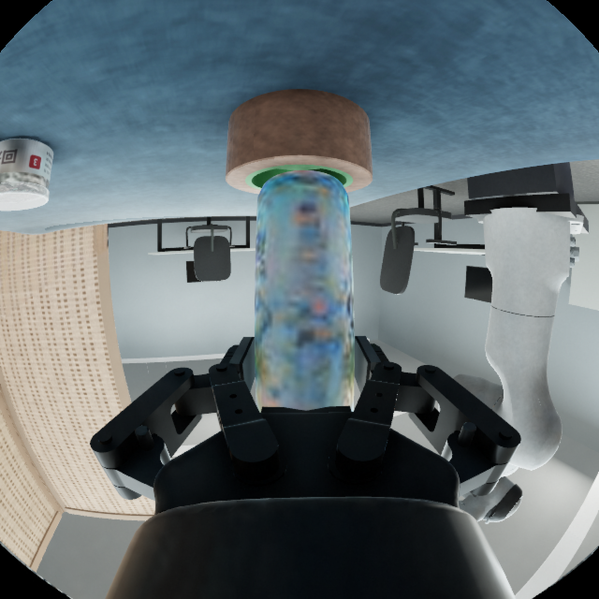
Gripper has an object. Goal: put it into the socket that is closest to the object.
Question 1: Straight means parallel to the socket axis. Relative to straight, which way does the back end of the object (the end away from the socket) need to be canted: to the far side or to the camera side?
Far side
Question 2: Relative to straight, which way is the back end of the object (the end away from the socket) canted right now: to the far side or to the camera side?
Camera side
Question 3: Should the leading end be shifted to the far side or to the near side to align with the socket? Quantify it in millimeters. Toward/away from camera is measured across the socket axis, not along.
Hard to tell from this view: probably between 0.0 mm and 11.0 mm to the far side. I'd look again from closer, or from another side.
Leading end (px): (302, 191)
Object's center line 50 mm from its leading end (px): (303, 269)
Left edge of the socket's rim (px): (252, 182)
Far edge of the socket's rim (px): (299, 192)
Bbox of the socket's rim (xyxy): [251, 167, 346, 192]
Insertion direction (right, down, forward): [0.00, -0.99, -0.17]
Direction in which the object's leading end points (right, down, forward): [-0.01, -1.00, 0.09]
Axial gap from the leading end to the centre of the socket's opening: 8.3 mm
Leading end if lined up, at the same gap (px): (299, 193)
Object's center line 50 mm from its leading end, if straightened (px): (303, 271)
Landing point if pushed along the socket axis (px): (302, 178)
